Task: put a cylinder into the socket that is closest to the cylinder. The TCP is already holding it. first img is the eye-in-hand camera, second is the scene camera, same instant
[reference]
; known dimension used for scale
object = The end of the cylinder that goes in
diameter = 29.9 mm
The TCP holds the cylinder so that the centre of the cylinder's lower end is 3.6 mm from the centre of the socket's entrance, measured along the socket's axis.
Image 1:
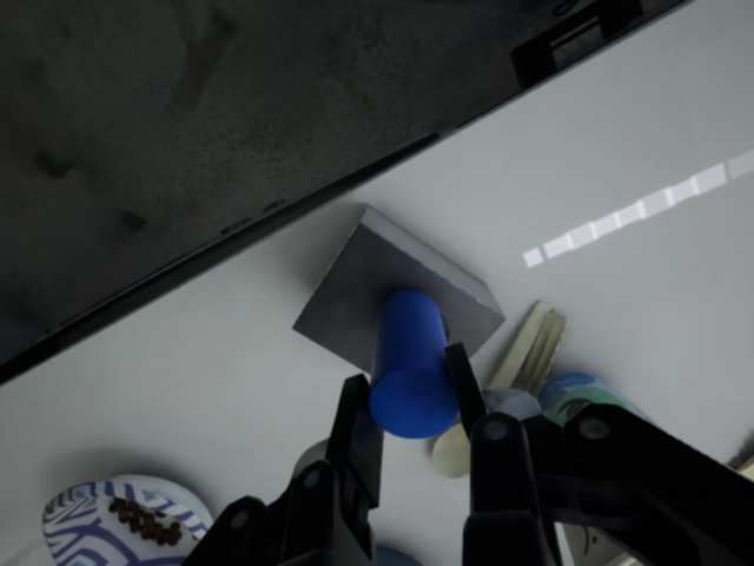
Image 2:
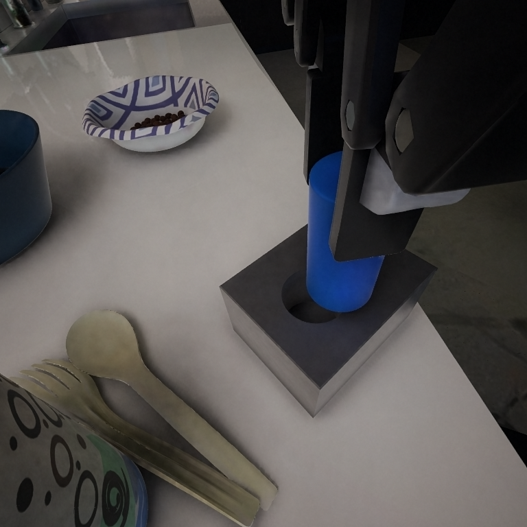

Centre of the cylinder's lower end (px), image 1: (408, 318)
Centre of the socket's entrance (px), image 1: (419, 333)
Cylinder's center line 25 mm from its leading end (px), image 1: (410, 347)
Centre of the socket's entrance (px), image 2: (313, 294)
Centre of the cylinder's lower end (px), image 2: (338, 284)
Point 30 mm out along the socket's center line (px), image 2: (318, 252)
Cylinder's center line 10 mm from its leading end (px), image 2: (340, 271)
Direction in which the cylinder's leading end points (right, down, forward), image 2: [0.10, 0.63, 0.77]
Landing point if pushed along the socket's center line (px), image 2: (337, 288)
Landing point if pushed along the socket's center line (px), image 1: (408, 314)
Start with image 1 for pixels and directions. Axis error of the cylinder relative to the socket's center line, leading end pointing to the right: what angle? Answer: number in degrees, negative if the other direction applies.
0
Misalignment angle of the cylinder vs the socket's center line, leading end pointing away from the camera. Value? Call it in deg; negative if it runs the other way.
-1
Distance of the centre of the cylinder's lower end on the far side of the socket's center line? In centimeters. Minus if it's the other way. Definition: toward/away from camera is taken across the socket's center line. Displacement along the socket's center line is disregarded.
-1.09
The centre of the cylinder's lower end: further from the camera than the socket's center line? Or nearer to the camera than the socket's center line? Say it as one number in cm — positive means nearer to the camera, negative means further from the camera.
1.09
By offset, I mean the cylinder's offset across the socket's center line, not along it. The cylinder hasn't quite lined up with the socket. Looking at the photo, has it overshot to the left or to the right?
It has overshot to the left.
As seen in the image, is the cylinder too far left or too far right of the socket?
Too far left
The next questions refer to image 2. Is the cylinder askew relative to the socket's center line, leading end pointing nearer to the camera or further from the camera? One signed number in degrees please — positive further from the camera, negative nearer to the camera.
0
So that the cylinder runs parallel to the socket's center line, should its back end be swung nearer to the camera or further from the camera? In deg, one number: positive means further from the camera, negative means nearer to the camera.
0
